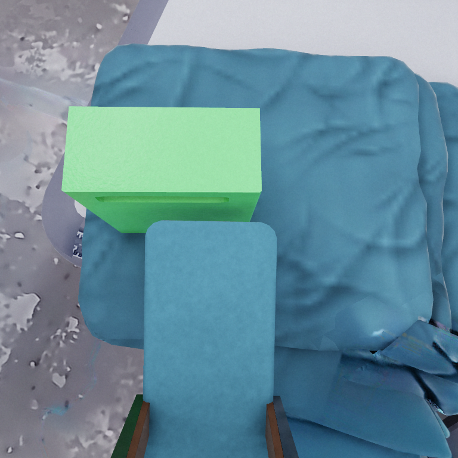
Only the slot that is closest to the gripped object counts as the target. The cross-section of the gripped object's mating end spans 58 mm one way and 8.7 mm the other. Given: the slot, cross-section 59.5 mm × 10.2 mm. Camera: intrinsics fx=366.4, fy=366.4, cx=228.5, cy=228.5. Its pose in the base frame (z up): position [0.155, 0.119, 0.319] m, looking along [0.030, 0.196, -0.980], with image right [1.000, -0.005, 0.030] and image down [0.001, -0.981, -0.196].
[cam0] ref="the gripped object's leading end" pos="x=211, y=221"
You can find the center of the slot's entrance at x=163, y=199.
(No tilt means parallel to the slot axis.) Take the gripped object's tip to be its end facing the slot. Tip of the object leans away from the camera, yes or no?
No

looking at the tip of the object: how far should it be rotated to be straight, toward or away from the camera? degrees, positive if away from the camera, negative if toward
+13°

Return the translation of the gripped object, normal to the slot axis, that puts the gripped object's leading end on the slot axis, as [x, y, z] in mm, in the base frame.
[-22.1, 0.0, -1.6]

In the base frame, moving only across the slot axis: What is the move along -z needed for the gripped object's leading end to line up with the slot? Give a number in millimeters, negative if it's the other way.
+2

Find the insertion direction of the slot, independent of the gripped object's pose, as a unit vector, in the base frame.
[0.00, 1.00, 0.00]

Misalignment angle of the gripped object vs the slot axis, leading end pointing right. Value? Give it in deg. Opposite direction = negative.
0

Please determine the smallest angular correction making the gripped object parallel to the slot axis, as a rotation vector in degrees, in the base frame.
[-13, 0, 1]

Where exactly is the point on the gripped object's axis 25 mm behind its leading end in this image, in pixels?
x=210, y=277

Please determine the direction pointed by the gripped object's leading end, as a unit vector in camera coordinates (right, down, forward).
[0.02, -1.00, -0.04]

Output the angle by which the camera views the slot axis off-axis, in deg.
74

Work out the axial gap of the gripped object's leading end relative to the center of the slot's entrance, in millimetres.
10

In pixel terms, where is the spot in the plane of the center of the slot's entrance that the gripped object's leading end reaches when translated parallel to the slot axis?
x=211, y=198
